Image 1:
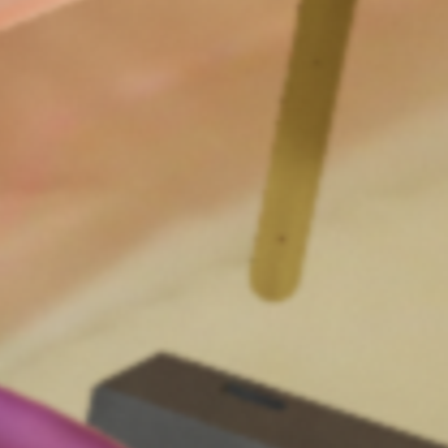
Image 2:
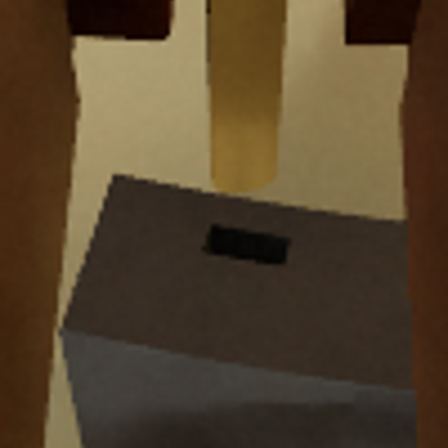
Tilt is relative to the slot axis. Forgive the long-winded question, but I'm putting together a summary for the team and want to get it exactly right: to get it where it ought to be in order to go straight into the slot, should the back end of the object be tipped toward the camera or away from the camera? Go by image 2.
Away
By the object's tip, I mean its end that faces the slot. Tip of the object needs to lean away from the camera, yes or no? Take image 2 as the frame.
No
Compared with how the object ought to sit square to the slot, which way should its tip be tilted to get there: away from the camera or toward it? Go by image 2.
Toward it
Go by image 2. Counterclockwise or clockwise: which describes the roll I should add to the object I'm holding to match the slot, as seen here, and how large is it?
Clockwise, 21°.
